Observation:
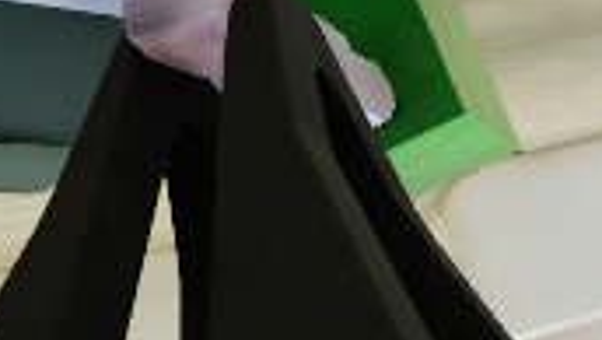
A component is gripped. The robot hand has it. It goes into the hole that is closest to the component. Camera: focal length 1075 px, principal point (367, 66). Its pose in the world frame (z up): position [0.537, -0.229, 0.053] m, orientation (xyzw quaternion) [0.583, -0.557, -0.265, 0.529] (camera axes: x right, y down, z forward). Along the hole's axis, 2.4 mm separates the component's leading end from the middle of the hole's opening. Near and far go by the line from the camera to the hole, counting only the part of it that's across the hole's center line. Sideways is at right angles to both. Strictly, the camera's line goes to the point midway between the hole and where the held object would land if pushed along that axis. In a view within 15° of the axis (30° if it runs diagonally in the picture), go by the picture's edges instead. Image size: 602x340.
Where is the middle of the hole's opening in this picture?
(353, 103)
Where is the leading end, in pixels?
(359, 107)
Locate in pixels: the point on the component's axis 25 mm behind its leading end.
(300, 72)
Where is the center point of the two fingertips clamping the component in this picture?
(218, 3)
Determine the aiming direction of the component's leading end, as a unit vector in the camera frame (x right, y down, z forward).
[0.35, 0.24, 0.91]
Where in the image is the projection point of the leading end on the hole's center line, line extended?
(349, 101)
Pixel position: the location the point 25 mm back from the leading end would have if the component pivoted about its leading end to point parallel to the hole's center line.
(301, 79)
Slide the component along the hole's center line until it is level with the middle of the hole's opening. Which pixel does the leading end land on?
(363, 109)
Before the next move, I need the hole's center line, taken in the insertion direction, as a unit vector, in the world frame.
[-0.82, -0.58, 0.00]
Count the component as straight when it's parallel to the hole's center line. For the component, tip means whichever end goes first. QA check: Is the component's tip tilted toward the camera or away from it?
The tip is tilted 2° toward the camera.
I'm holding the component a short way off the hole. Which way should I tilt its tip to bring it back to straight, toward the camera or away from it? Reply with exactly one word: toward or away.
away
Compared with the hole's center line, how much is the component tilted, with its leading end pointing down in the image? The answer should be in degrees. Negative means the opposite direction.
2
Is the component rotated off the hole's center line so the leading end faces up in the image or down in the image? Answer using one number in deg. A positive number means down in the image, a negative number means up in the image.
2
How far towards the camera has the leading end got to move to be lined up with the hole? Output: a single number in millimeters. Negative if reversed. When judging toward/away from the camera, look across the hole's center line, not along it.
-2.2
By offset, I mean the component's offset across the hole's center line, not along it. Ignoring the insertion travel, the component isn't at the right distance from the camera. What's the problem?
It's too close to the camera.
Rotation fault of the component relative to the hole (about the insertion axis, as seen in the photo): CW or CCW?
CW
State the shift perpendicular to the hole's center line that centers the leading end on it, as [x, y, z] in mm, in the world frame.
[-0.8, 1.2, -1.7]
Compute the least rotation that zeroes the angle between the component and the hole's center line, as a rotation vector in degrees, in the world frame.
[2, -2, 0]
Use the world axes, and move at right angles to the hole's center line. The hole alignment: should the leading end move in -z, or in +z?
-z
